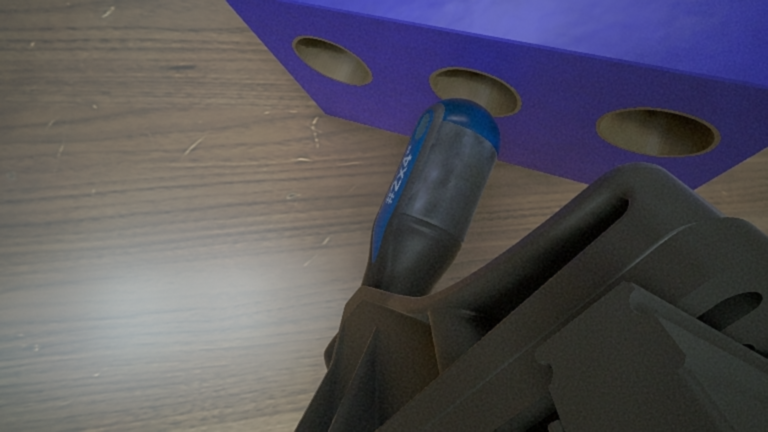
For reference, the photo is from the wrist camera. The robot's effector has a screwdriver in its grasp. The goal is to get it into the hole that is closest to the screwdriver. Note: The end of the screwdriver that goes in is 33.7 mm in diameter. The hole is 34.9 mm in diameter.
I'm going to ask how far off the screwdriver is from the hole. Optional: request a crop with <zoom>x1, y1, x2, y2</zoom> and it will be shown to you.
<zoom>310, 0, 620, 310</zoom>
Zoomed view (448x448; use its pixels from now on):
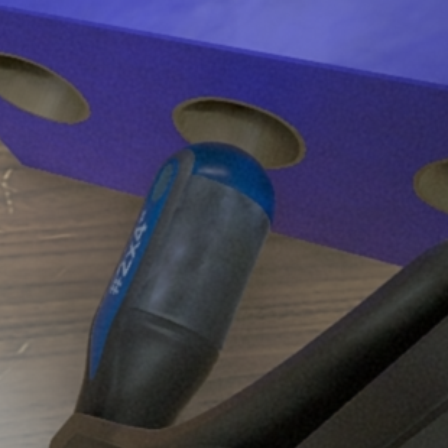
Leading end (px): [231, 155]
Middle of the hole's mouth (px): [237, 136]
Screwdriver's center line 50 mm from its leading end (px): [162, 321]
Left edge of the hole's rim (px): [177, 116]
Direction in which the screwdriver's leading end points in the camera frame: [0.39, -0.91, 0.16]
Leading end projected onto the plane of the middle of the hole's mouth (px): [239, 133]

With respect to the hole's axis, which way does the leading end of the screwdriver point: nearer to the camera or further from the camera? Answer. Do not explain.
Further

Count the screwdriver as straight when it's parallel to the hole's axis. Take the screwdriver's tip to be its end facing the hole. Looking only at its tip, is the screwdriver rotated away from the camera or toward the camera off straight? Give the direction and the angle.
Away from the camera, 3°

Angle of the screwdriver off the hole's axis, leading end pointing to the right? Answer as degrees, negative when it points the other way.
+2

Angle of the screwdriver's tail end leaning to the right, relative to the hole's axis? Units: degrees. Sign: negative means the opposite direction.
-2

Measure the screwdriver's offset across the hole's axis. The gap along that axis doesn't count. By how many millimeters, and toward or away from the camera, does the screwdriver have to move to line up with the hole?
1.9 mm away from the camera.

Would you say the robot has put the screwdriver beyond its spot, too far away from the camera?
No
